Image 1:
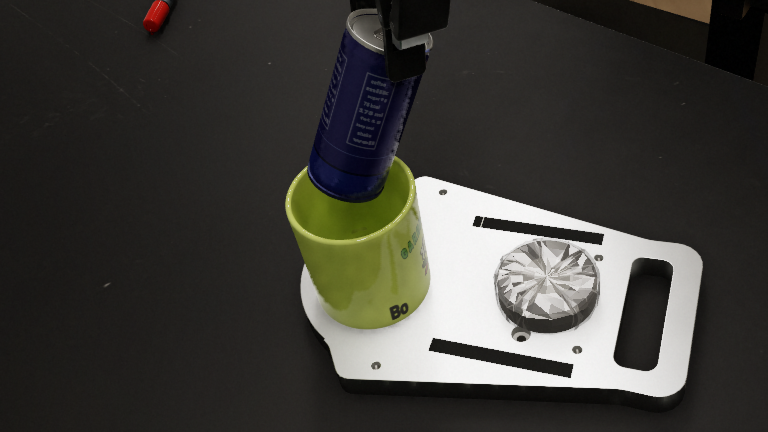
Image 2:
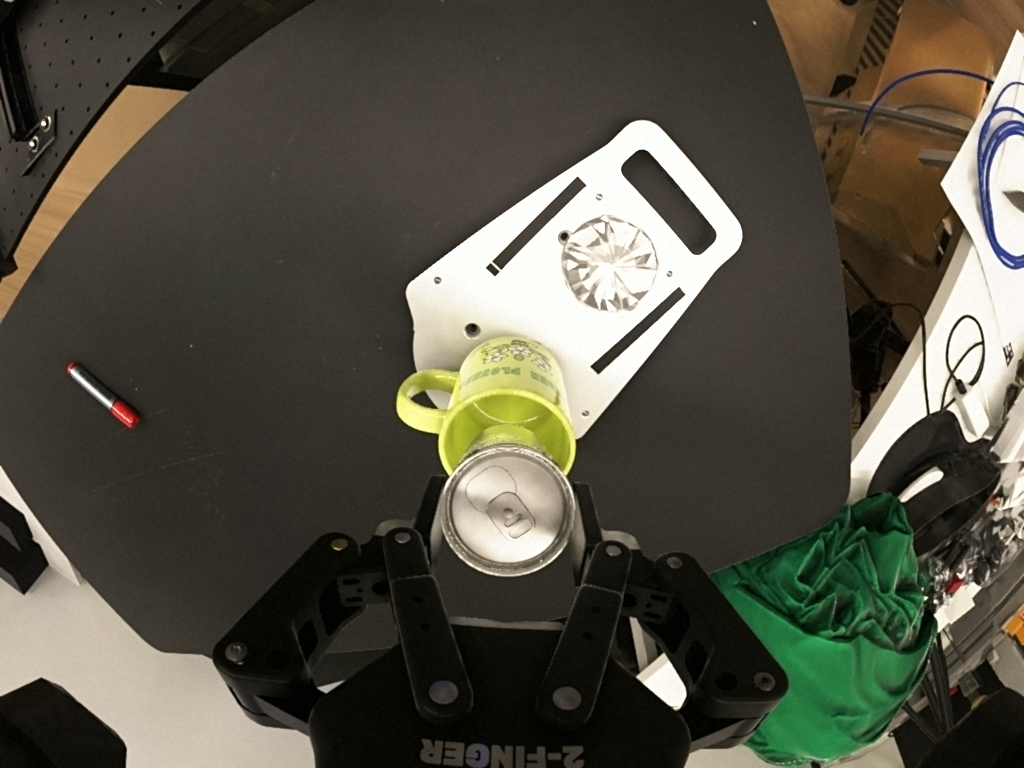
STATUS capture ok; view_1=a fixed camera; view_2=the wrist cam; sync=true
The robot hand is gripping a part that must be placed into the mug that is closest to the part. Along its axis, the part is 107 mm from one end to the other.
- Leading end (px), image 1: x=345, y=177
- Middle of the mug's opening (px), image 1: x=349, y=192
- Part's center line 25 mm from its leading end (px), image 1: x=355, y=146
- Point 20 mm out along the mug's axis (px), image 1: x=343, y=171
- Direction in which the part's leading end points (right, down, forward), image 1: [-0.26, 0.76, 0.60]
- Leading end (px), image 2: x=506, y=465
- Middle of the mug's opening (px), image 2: x=506, y=451
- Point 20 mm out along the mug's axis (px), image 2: x=505, y=470
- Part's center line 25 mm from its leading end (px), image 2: x=507, y=472
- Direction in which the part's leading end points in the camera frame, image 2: [-0.01, 0.00, 1.00]
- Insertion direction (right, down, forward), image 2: [0.02, -0.43, 0.90]
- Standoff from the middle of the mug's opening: 14.4 mm
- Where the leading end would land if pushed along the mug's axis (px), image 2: x=507, y=451
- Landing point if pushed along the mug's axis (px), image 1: x=349, y=193
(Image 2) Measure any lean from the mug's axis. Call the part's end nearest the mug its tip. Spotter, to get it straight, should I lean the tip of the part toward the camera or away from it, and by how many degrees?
Toward the camera, 26°
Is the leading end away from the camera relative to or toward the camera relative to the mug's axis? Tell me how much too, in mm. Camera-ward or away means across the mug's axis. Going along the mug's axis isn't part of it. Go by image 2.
0.2 mm away
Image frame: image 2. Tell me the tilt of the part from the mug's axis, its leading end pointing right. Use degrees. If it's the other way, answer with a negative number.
-1
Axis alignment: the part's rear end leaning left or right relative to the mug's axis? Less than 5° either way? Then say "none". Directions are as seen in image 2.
none
